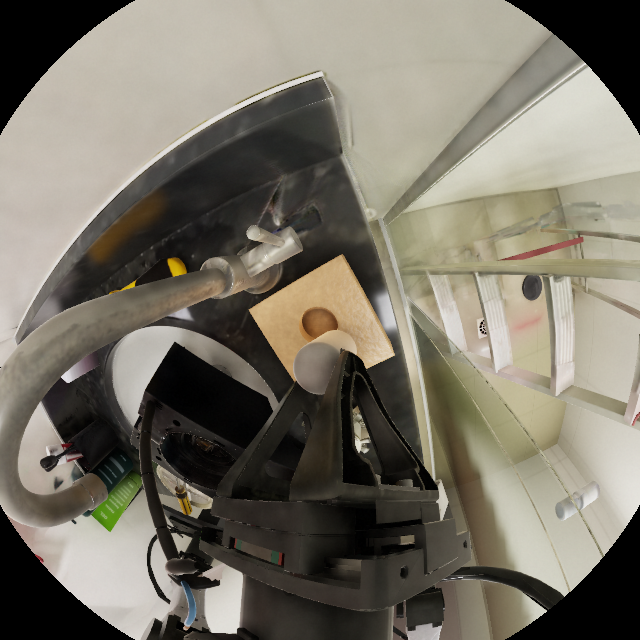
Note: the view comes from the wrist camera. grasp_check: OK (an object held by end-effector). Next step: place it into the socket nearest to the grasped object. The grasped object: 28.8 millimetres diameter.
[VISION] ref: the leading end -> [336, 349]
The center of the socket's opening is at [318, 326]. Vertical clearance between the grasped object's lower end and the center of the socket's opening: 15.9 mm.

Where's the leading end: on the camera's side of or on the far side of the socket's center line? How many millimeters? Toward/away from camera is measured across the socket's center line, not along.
7.0 mm to the far side
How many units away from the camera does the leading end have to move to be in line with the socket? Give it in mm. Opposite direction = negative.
-7.0
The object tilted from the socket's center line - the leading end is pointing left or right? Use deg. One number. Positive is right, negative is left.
9.6
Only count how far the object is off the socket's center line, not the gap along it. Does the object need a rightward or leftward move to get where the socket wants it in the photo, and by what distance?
Leftward, 18.2 mm
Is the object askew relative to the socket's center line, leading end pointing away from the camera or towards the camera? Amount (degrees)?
7.5° away
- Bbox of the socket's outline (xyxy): [298, 306, 338, 344]
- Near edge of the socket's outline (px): [323, 307]
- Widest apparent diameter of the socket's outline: 40 px
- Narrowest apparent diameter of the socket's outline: 37 px
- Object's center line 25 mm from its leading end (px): [328, 358]
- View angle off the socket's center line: 19.0°
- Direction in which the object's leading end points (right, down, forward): [0.26, -0.09, 0.96]
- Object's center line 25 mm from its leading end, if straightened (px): [333, 365]
